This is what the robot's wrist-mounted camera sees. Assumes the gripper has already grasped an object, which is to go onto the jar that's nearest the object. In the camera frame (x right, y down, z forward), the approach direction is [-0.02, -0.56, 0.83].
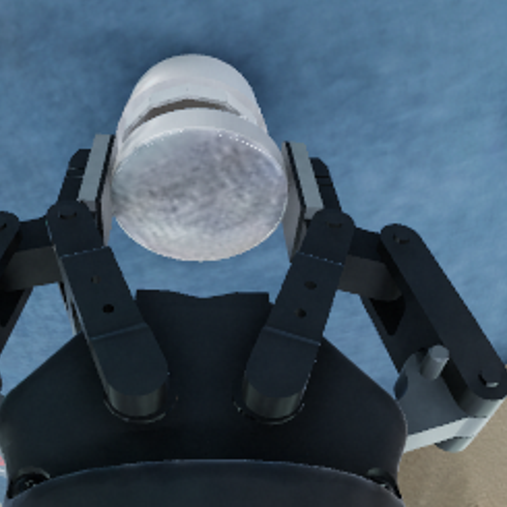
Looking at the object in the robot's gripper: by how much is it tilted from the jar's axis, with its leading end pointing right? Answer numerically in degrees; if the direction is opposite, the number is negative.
0

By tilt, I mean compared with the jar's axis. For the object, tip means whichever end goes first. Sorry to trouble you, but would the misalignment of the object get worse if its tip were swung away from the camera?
No

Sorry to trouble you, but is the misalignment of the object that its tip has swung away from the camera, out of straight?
No

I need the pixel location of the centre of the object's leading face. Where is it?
(199, 178)

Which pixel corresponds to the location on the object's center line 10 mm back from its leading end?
(199, 199)

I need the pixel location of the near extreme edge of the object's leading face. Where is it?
(200, 106)

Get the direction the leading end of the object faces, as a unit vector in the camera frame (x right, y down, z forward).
[-0.02, -0.62, 0.78]

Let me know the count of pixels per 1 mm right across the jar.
2.9

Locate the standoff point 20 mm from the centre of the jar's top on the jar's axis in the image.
(190, 195)

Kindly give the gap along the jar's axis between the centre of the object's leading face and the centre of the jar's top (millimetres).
11.9 mm

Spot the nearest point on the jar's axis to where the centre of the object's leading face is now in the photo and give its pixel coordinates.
(190, 179)

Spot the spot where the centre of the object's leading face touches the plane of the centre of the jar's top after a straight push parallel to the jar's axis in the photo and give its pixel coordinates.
(199, 158)
